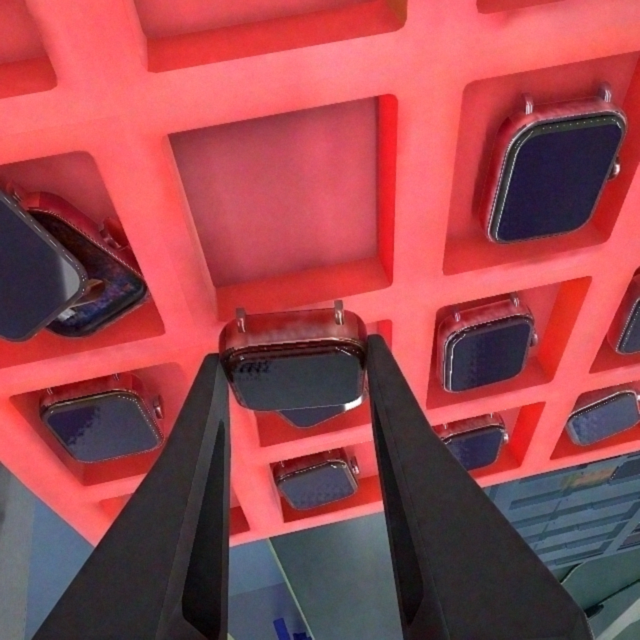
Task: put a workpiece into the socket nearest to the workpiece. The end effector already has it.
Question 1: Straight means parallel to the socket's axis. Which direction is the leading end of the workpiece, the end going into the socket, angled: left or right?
right
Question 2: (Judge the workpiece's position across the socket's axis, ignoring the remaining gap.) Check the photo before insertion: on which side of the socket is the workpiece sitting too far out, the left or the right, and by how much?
The left, 7.6 mm
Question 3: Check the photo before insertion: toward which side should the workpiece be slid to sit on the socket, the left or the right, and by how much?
The right, 7.6 mm
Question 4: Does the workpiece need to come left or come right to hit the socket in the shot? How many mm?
Right, 7.6 mm
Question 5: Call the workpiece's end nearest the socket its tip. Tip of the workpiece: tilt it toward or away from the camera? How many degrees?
Away, 12°
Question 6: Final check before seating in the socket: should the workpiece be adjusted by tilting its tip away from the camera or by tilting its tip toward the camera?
It should be adjusted by tilting its tip 12° away from the camera.
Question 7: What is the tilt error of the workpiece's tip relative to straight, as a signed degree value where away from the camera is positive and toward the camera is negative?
-12°
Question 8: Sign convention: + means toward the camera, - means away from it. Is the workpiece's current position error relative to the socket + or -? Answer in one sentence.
The error is -.
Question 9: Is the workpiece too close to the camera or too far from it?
Too far
